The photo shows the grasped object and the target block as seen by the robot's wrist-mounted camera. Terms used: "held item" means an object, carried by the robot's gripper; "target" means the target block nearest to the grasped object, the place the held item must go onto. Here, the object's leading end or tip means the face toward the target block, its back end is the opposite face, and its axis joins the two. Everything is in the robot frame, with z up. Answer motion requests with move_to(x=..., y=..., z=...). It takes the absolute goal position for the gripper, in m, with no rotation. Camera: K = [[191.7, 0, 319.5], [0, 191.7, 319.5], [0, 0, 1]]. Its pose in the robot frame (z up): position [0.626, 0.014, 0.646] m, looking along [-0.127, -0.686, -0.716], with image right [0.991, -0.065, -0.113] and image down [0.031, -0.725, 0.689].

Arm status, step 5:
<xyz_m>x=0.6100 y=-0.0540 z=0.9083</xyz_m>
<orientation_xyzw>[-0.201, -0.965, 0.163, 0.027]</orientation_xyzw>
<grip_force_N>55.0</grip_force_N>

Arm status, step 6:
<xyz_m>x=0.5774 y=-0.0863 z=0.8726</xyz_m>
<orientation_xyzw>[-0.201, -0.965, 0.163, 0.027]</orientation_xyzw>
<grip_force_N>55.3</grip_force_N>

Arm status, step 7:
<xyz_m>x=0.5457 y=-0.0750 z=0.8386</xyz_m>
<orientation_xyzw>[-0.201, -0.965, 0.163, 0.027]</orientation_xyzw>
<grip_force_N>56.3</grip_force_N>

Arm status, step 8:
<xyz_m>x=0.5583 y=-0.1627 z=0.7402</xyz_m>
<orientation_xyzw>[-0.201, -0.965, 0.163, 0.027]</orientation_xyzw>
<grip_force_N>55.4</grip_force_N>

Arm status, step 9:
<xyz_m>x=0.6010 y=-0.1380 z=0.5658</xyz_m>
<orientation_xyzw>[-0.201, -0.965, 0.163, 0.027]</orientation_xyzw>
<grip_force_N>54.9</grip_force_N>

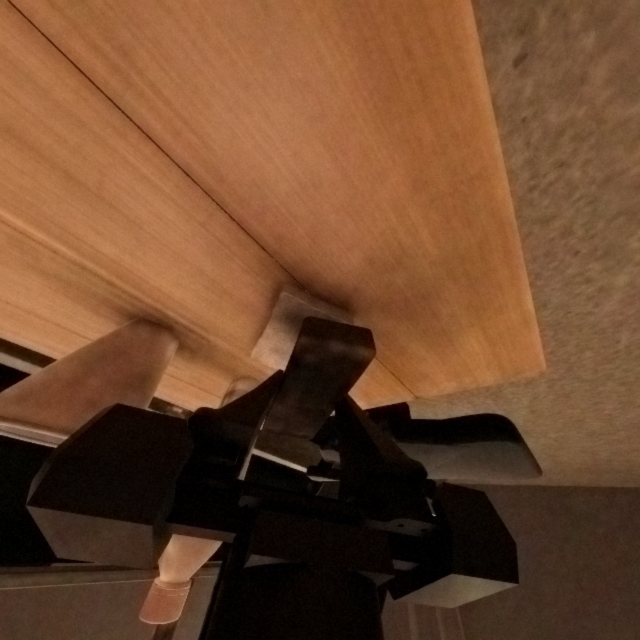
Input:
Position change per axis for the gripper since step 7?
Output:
x=0.0553 y=-0.0630 z=-0.2728
